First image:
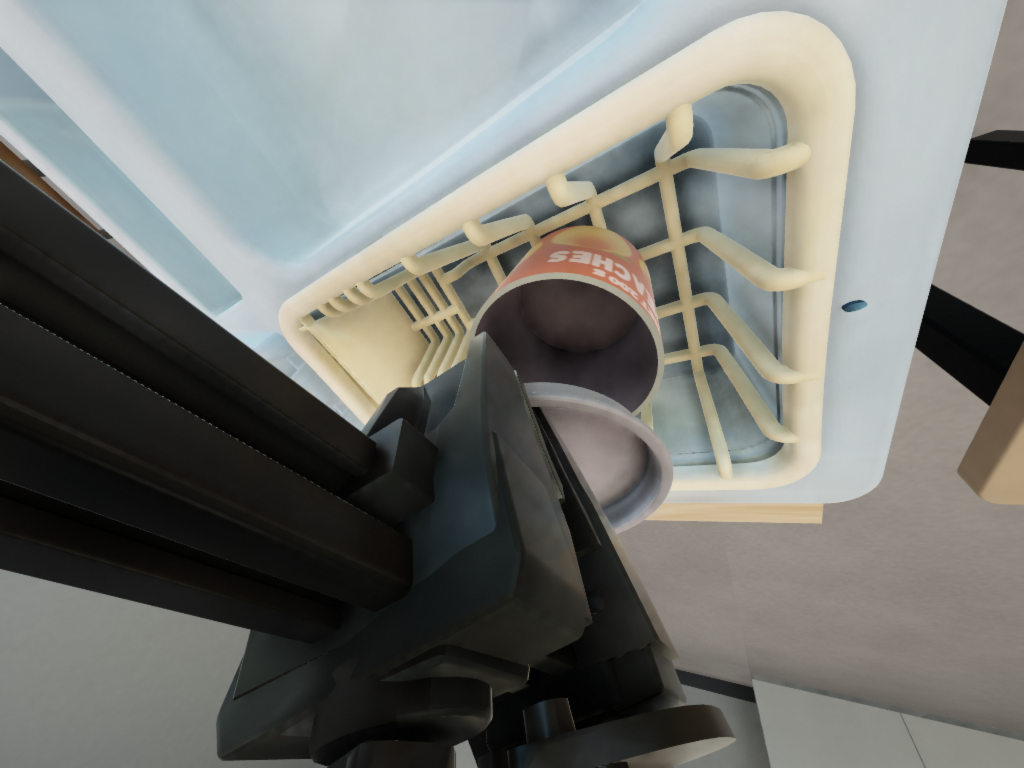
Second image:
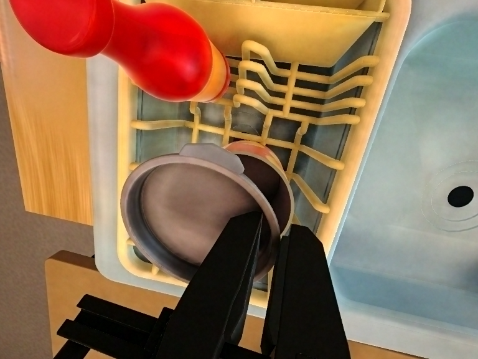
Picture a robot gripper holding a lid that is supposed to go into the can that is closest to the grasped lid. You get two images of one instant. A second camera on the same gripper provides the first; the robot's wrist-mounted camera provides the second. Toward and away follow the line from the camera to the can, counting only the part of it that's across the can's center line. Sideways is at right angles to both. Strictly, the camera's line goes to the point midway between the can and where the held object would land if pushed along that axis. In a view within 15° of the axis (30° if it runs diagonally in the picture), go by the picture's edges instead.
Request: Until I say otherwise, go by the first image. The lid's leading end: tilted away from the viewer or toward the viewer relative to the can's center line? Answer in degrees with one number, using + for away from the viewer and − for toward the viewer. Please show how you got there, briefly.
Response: If it were straight, the lid would be seen about 55° from end-on
It's seen about 53° from end-on
Its back end leans 55 - 53 = 2° toward the viewer, so its leading end points away from the viewer
So: 2
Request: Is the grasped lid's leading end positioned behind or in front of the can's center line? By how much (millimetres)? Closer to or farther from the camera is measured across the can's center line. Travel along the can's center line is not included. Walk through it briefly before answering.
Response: The first image: leading end at [540, 462], can at [558, 367]
The second image: leading end at [203, 220], can at [236, 206]
Let g be the gap along the axis, d the offset away from the first image's camera, and s the offset to the right in the first image
s ≈ 2.3 mm
In the first image it looks 27.3 mm out along the axis: 0.61 g + 0.79 d - 0.01 s = 27.3
In the second image it looks 9.7 mm out along the axis: 0.43 g - 0.4 d + 0.81 s = 9.7
Solving: g = 29.3 mm, d = 11.9 mm
So: 11.9 mm behind
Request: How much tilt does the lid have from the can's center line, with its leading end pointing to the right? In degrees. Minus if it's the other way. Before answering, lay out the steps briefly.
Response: Leading end at [540, 462]
10 mm back along its center line: [540, 494]
If it were straight, that would be at [532, 493]
The difference has a component of 7.9 px to the right
At about 3.88 px/mm, that's 7.9 / 3.88 = 2.0 mm
Its back end leans asin(2.0 / 10) = 12° that way, so its leading end points to the left
So: -12
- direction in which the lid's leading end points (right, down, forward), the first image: [0.07, -0.63, 0.77]
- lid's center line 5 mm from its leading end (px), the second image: [198, 227]
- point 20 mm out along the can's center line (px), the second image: [230, 224]
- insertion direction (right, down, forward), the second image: [0.12, -0.29, 0.95]
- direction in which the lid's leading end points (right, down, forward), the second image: [0.22, -0.45, 0.87]
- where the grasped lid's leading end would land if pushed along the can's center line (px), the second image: [218, 195]
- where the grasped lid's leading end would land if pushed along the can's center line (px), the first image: [558, 395]
